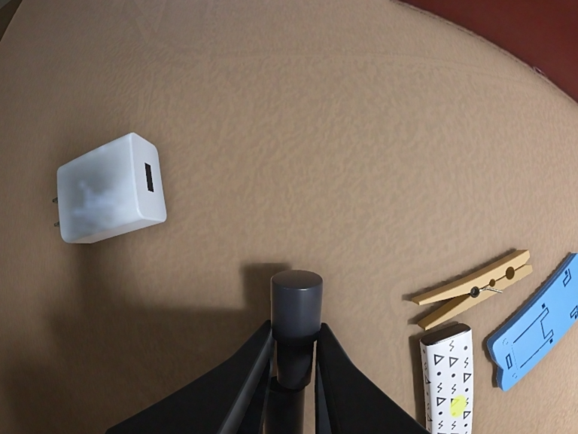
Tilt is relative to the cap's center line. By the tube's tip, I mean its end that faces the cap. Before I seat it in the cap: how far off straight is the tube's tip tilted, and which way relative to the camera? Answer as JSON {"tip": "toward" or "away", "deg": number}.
{"tip": "away", "deg": 13.7}

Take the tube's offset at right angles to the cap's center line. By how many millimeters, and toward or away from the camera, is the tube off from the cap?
2.9 mm toward the camera.

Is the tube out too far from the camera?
No

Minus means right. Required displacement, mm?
4.0 mm

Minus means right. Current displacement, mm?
-4.0 mm

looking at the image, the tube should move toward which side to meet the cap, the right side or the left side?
the left side
